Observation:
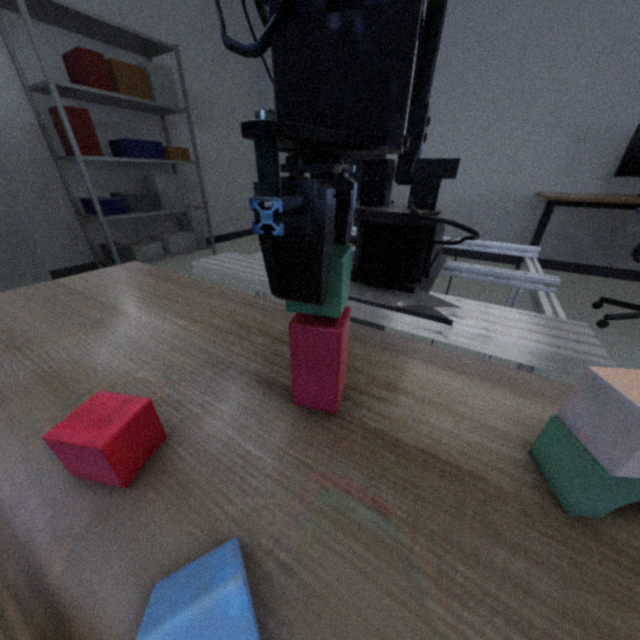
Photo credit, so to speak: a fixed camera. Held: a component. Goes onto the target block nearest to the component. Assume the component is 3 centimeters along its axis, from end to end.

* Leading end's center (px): (319, 303)
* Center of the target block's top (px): (321, 314)
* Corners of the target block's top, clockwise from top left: (304, 300), (351, 306), (342, 330), (287, 322)
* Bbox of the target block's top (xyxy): [287, 300, 351, 330]
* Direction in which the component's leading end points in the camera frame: [-0.01, 0.87, 0.50]
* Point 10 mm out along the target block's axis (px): (321, 297)
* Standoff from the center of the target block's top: 5.7 mm
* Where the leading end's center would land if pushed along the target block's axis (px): (319, 312)

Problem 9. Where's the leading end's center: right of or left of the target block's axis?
Left

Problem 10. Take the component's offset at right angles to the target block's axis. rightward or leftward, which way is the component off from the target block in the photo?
leftward

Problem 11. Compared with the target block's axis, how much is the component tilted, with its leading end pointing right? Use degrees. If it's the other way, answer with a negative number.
0

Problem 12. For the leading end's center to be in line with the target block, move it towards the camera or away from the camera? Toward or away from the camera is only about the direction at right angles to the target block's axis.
Towards
